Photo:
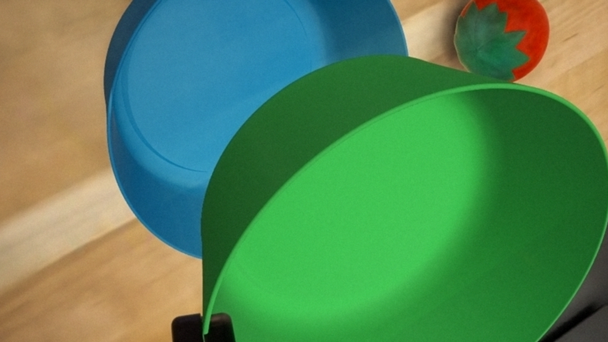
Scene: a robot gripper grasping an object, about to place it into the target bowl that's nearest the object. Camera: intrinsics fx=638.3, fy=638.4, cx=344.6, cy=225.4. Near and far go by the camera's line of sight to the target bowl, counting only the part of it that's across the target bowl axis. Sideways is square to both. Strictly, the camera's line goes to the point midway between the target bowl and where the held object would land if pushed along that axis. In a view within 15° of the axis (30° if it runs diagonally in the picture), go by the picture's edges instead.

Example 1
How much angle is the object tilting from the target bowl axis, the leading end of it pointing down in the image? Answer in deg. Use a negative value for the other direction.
-9

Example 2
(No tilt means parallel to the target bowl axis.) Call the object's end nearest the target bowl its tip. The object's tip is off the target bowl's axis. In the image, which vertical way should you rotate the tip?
Down

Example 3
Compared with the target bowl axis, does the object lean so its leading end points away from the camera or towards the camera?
Away

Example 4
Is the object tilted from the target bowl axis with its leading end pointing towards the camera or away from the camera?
Away

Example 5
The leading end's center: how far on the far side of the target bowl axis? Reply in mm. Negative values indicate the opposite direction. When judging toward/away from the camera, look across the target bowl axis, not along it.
7

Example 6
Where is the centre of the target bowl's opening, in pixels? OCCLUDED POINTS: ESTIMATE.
(277,119)

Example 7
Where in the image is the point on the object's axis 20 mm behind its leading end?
(379,235)

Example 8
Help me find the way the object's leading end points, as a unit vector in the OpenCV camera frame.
[-0.42, -0.57, 0.71]

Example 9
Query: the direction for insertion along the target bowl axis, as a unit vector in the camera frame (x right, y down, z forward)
[-0.55, -0.47, 0.70]

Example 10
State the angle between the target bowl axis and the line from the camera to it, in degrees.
35

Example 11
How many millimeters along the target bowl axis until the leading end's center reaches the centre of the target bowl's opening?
48 mm

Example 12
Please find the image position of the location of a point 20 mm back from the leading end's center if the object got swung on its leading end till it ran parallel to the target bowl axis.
(387,228)

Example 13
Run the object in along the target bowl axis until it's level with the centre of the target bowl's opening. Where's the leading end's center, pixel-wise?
(278,142)

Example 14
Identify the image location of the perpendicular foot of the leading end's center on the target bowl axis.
(350,174)
